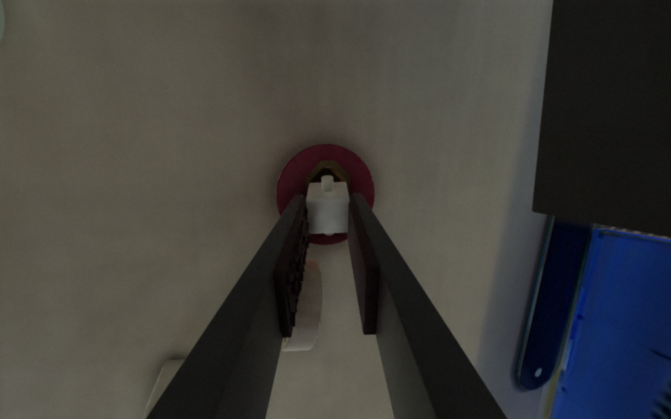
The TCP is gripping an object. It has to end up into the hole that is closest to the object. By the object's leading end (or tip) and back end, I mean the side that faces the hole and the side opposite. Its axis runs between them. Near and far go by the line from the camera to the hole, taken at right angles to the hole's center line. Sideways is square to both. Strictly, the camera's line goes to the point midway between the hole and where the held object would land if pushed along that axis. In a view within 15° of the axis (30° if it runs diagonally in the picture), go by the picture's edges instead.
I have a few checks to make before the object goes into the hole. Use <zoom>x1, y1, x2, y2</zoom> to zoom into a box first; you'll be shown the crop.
<zoom>270, 130, 380, 240</zoom>
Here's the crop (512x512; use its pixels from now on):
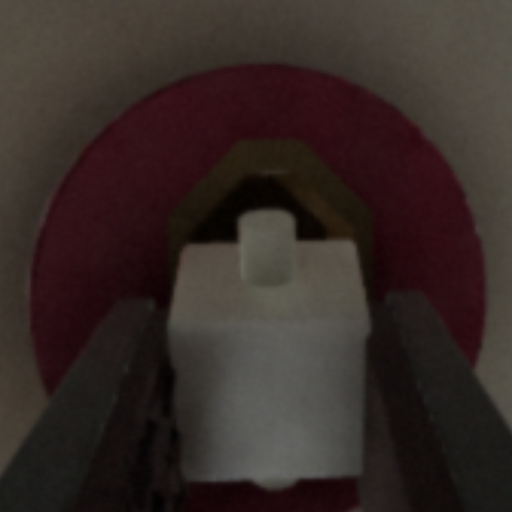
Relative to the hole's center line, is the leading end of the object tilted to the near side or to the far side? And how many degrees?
Far side, 5°
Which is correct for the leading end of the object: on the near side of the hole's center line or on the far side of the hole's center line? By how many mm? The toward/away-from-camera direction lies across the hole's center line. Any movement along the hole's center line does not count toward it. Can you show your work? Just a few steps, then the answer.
Leading end at [271, 315], hole at [274, 308]
Gap along the axis ≈ 6.9 mm
Pushed straight in, it lands at [255, 308]
Its miss has a component of 18.3 px to the near side
Scale that way ≈ 8.79 px/mm
Offset = 18.3 / 8.79 = 2.1 mm
Final answer: Near side, 2.1 mm
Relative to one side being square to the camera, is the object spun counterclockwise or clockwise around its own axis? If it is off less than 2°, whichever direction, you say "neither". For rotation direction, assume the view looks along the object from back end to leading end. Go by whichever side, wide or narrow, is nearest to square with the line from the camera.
neither
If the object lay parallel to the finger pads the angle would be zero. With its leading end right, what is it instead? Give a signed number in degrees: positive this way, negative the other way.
0
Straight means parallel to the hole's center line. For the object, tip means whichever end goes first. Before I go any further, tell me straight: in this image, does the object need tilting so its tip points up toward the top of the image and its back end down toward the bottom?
No
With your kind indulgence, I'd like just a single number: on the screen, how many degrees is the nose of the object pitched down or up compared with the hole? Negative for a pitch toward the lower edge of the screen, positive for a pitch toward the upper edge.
+25°
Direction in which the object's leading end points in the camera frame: [-0.03, -0.51, 0.86]
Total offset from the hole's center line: 2.2 mm
